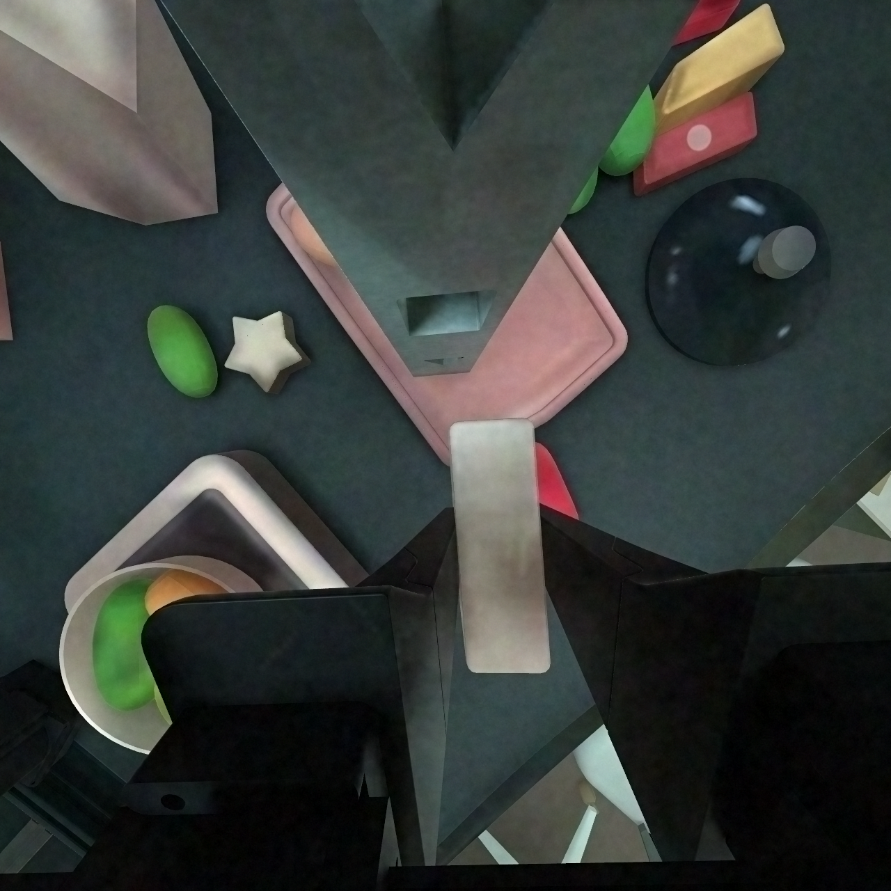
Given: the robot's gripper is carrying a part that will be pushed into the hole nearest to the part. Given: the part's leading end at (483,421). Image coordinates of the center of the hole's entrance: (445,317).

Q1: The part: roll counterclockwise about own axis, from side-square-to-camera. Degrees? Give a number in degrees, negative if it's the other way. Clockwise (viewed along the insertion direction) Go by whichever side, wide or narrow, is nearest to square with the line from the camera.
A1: -7.2
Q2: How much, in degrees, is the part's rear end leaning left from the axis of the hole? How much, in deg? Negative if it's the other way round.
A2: 0.7
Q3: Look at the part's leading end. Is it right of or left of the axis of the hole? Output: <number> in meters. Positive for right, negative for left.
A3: 0.0091
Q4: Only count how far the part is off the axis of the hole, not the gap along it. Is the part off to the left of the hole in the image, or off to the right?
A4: It's off to the right.
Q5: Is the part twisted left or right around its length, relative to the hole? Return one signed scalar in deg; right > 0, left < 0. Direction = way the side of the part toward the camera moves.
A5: -0.6
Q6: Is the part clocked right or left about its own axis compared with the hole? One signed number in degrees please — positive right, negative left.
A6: -0.6
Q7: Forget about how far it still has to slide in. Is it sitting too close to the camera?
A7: No
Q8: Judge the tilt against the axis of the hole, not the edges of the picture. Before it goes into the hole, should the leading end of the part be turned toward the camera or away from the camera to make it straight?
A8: toward
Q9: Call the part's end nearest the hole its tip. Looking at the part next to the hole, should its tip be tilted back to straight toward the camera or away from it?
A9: Its tip should be tilted back toward the camera.
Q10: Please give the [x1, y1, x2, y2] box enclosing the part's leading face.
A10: [448, 415, 532, 425]
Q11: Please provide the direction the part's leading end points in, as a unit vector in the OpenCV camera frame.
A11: [-0.07, -1.00, -0.03]
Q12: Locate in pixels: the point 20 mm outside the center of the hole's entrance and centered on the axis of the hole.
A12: (451,386)
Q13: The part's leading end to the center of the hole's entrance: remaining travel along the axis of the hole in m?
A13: 0.0314 m
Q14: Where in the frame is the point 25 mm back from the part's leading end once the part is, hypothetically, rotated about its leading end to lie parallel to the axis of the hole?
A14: (489,496)
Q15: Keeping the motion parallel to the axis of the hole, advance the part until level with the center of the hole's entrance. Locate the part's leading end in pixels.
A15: (476,321)
